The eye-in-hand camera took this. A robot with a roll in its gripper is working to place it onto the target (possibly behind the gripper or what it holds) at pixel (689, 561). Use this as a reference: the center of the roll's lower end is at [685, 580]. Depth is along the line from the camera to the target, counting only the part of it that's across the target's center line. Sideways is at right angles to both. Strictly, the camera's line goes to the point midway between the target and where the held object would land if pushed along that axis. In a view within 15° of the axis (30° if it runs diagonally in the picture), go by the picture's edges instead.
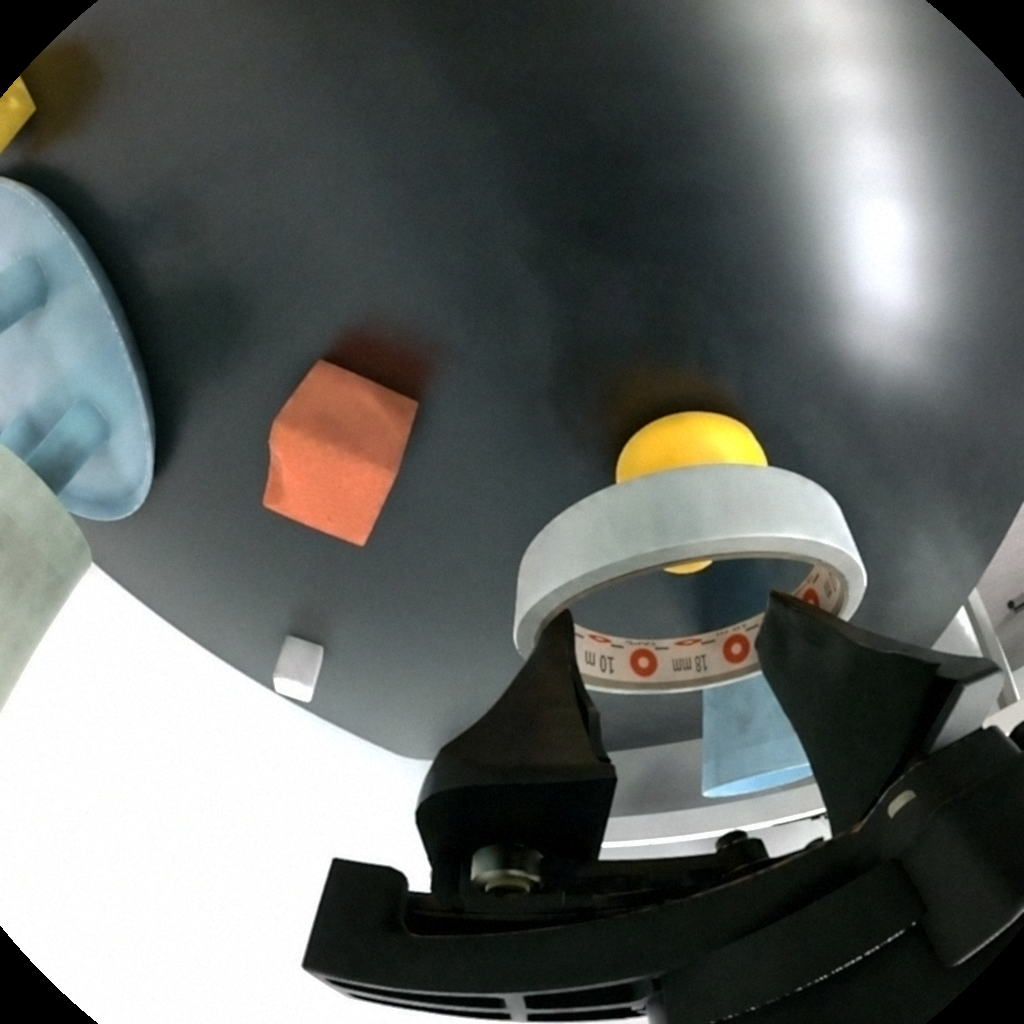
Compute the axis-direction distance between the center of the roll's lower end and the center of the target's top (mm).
4.3

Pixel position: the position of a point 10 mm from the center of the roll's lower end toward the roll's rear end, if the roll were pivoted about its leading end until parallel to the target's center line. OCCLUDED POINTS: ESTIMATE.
[692, 612]

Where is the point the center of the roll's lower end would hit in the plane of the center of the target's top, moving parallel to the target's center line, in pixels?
[682, 567]

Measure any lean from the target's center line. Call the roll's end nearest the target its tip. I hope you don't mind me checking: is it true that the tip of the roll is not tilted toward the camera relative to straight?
No

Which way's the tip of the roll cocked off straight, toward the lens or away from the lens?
Toward

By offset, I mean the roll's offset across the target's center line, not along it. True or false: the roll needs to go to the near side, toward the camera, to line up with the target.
True

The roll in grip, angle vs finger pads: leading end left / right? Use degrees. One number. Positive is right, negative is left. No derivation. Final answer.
4

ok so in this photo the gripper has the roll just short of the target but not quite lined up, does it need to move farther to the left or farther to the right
farther to the right

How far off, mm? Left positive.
2.1 mm

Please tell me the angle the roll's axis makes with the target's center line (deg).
4
